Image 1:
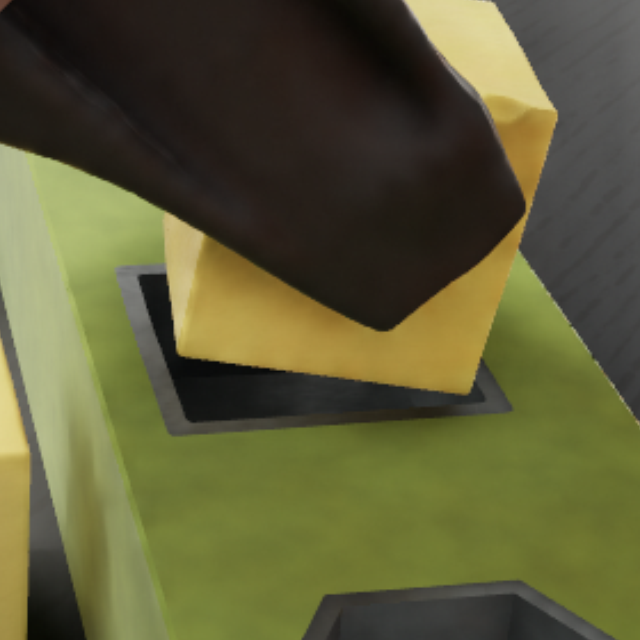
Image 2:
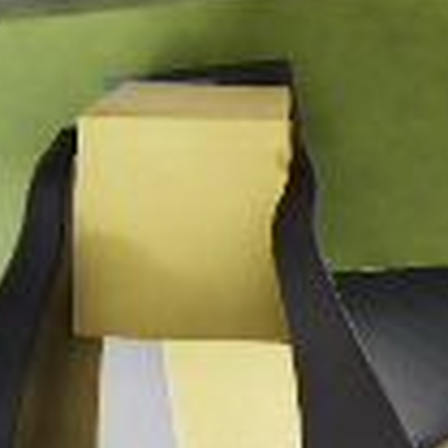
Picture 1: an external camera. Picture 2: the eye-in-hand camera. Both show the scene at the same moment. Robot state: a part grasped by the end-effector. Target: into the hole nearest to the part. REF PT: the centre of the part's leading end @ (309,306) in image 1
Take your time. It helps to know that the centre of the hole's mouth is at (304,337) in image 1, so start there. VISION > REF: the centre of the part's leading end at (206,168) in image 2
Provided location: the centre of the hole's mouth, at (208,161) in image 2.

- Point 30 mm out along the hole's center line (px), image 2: (190,236)
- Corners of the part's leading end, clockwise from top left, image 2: (124,81), (292,86), (292,259), (120,249)
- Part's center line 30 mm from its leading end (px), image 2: (186,219)
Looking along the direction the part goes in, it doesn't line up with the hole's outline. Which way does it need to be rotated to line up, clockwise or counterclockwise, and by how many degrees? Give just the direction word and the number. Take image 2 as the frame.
counterclockwise 7.2
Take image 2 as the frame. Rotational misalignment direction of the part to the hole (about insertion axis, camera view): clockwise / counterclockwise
clockwise
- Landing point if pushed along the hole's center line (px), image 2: (208,159)
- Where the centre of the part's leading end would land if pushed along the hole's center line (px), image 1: (306,337)
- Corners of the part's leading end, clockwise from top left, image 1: (159,219), (424,263), (471,401), (175,357)
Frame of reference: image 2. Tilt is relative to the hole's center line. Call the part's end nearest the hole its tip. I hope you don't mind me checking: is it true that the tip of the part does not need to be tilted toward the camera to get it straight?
No
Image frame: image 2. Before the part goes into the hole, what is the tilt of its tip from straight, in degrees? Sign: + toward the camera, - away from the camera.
-8.3°
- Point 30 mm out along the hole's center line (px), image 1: (324,94)
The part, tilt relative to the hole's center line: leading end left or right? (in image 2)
Right
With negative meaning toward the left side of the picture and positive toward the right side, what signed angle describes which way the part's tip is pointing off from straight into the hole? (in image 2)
+2.2°
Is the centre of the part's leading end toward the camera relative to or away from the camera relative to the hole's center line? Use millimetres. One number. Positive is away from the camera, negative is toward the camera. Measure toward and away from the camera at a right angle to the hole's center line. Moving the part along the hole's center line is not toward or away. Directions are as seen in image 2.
-0.3
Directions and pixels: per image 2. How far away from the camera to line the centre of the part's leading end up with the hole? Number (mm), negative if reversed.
0.3
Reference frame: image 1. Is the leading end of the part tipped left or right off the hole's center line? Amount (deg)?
Left, 8.5°
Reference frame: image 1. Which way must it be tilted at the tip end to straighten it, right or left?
right
